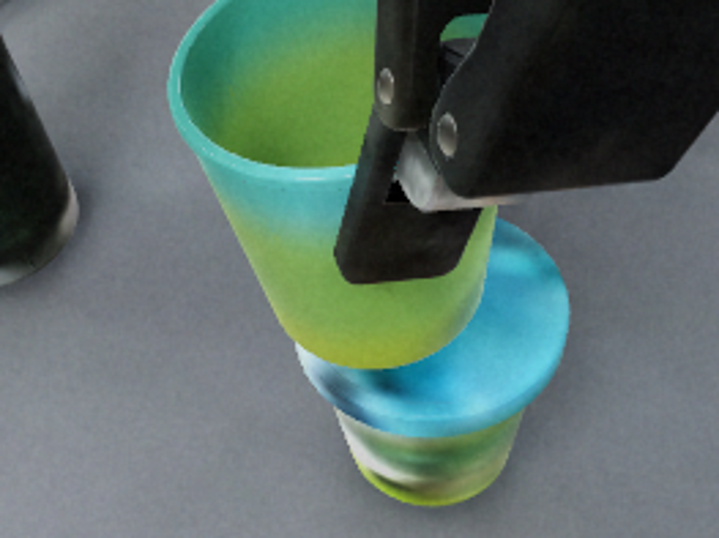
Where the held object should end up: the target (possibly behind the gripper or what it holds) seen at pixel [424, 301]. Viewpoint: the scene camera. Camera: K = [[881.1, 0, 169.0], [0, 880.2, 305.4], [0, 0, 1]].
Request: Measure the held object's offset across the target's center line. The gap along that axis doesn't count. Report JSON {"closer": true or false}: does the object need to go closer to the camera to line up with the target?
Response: {"closer": false}
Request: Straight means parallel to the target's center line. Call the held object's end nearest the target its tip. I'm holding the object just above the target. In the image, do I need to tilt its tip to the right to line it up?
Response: No
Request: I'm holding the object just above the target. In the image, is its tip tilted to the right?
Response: Yes
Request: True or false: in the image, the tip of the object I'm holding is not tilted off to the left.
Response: True
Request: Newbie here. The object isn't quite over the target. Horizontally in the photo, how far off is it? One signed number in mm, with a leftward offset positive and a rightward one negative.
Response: +12 mm
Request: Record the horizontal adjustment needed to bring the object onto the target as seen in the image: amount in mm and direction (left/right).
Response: 12 mm right
